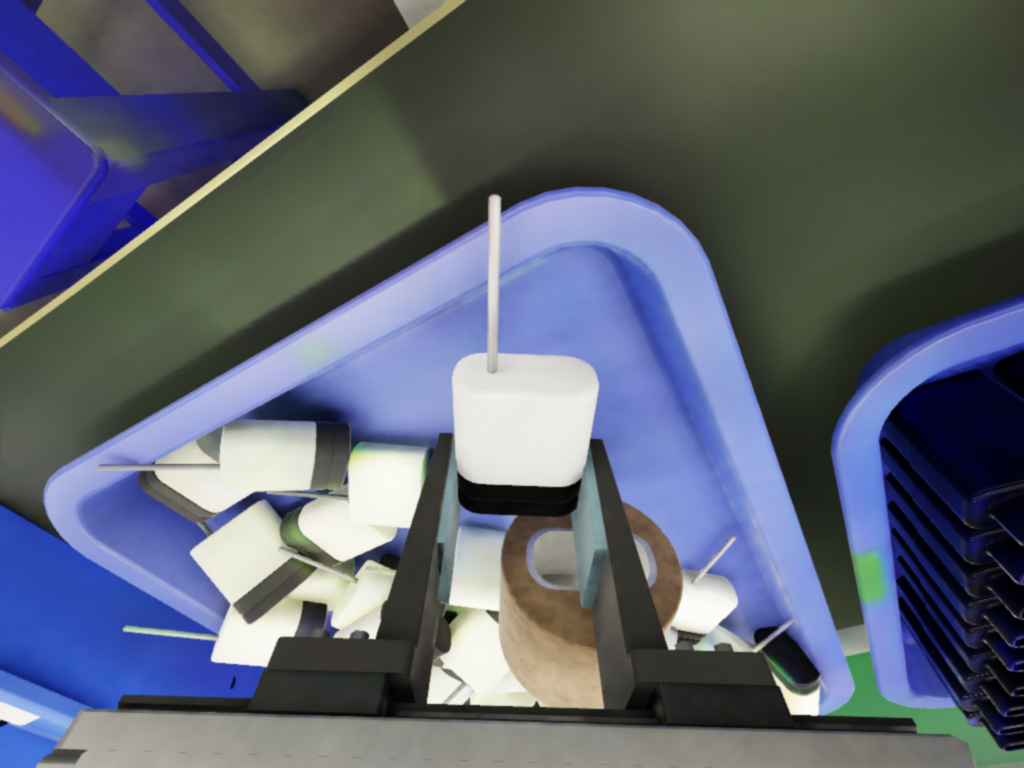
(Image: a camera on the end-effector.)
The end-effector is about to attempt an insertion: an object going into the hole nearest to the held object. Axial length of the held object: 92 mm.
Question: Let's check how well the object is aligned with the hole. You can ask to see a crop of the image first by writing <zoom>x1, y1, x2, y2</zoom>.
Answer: <zoom>310, 180, 860, 730</zoom>
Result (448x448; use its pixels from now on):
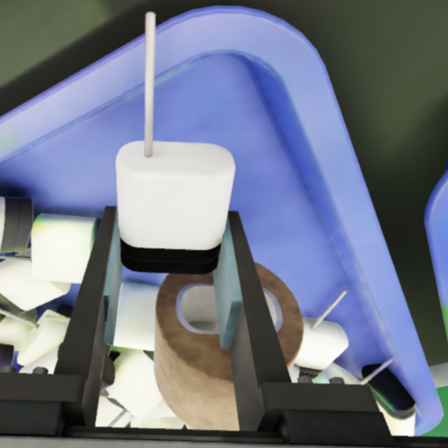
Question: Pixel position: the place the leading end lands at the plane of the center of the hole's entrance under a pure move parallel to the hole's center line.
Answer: [166, 296]
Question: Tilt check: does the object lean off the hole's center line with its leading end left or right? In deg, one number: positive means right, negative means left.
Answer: 0.0
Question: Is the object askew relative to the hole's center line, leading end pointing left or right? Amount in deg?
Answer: 0.0°
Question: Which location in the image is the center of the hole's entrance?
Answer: [228, 308]
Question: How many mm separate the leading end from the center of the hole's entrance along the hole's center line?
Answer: 27.6 mm
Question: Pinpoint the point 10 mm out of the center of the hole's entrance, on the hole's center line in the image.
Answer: [231, 293]
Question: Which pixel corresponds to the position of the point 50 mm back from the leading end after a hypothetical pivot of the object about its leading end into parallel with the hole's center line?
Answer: [176, 148]
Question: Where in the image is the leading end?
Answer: [169, 253]
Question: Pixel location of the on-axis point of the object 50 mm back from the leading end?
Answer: [176, 147]
